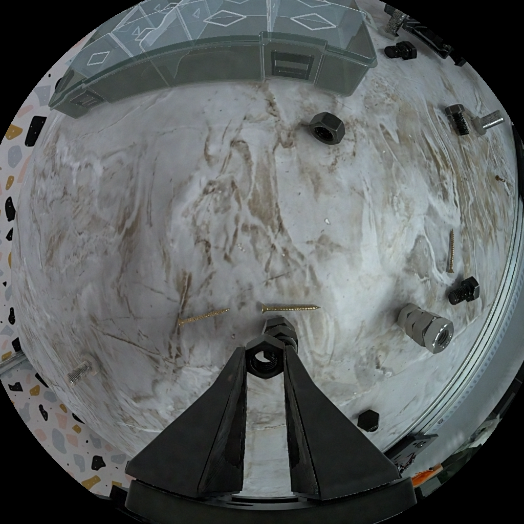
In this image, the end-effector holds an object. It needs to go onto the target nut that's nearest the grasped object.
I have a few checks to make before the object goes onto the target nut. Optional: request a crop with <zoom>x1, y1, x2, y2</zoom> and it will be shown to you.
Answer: <zoom>210, 280, 320, 390</zoom>
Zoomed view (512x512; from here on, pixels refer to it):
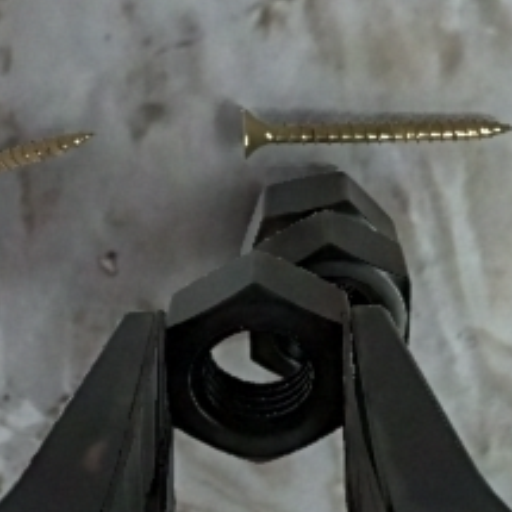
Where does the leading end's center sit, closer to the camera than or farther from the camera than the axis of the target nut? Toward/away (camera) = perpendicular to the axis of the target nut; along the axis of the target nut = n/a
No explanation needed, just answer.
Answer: Closer
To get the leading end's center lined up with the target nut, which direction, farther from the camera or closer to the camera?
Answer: Farther
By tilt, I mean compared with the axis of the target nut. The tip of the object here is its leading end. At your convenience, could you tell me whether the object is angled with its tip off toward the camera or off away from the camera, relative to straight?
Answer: Away
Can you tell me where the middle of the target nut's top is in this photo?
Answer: (329, 326)
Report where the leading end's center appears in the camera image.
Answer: (259, 335)
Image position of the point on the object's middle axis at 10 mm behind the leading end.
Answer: (258, 374)
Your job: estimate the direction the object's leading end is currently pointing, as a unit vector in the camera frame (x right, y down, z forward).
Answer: [0.04, -0.01, 1.00]
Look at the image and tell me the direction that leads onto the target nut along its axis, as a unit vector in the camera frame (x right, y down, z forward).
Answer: [0.04, -0.13, 0.99]
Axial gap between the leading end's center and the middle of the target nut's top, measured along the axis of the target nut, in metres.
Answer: 0.0058 m
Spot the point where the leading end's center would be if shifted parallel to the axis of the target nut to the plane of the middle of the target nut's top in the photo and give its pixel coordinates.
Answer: (260, 311)
